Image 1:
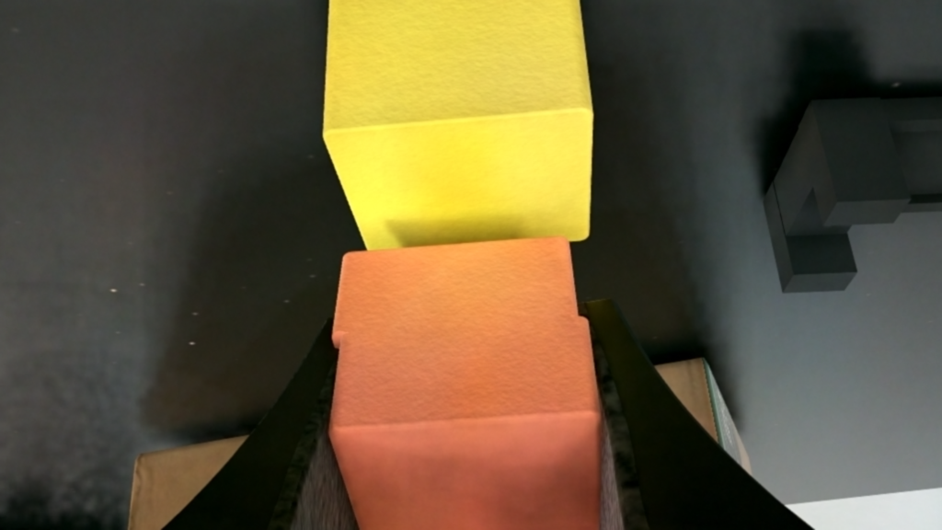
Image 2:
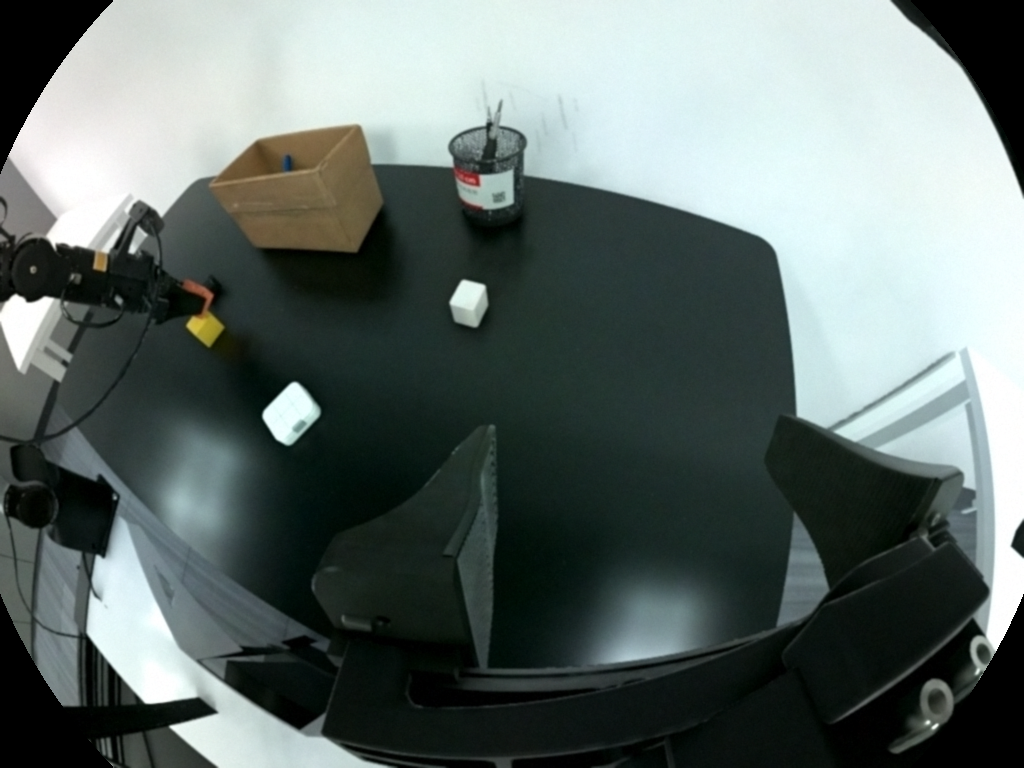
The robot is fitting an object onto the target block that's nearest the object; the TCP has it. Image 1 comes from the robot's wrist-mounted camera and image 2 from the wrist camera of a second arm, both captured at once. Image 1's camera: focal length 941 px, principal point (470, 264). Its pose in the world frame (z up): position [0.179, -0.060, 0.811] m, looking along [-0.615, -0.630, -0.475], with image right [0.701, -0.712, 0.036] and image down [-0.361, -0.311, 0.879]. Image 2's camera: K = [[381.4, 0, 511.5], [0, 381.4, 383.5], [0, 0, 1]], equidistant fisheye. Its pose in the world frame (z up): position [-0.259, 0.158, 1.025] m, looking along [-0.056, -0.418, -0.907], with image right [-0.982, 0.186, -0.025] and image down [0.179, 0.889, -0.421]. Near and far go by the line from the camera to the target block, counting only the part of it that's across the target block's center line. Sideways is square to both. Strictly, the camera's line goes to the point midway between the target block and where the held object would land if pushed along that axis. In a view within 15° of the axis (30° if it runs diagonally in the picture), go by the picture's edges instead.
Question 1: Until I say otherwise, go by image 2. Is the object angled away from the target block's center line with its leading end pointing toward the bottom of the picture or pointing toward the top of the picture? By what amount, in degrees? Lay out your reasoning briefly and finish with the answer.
Leading end at (203, 303)
10 mm back along its center line: (197, 301)
If it were straight, that would be at (199, 298)
The difference has a component of 2.6 px toward the bottom of the picture
At about 0.79 px/mm, that's 2.6 / 0.79 = 3.3 mm
Its tail end leans asin(3.3 / 10) = 19° that way, so its leading end points toward the top of the picture
Answer: Up, 19°
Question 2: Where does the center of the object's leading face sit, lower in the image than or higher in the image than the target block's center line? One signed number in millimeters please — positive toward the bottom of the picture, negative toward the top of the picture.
-20.0
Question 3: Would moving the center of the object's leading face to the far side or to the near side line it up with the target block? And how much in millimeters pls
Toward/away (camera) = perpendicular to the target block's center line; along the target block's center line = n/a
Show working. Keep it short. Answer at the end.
Image 2: leading end at (203, 303), target block at (198, 319)
Image 1: leading end at (466, 324), target block at (468, 192)
Let g be the gap along the axis, d the offset away from image 2's camera, and s the offset downward in image 2
s ≈ -20.0 mm
In image 2 it looks 8.6 mm out along the axis: 0.85 g + 0.53 d + 0.01 s = 8.6
In image 1 it looks -1.2 mm across the axis (right is positive): 1.0 d - 0.05 s = -1.2
Solving: g = 11.7 mm, d = -2.2 mm
Answer: Far side, 2.2 mm
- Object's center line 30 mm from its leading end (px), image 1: (466, 486)
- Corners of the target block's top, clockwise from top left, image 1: (318, 132), (595, 107), (590, 241), (368, 258)
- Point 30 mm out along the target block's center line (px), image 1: (476, 387)
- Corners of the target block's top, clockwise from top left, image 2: (201, 305), (211, 313), (195, 335), (185, 325)
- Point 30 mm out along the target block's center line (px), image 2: (184, 306)
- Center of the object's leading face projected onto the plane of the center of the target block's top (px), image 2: (208, 308)
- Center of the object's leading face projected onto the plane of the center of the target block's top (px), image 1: (463, 259)
